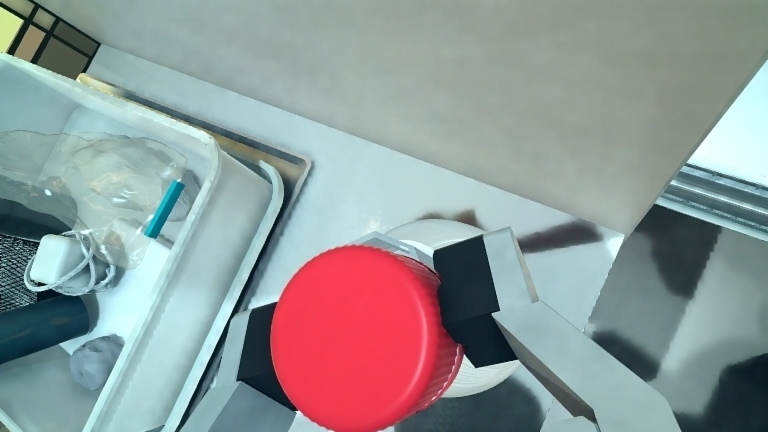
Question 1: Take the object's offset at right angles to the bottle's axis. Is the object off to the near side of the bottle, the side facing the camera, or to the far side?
near
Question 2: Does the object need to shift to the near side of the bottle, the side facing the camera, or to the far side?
far
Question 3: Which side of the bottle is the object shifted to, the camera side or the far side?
The camera side, 7 mm.
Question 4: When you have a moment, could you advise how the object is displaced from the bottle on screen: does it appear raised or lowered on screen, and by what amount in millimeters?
Lowered, 9 mm
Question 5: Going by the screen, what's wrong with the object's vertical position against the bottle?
It's low
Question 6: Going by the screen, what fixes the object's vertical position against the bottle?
Bring it higher
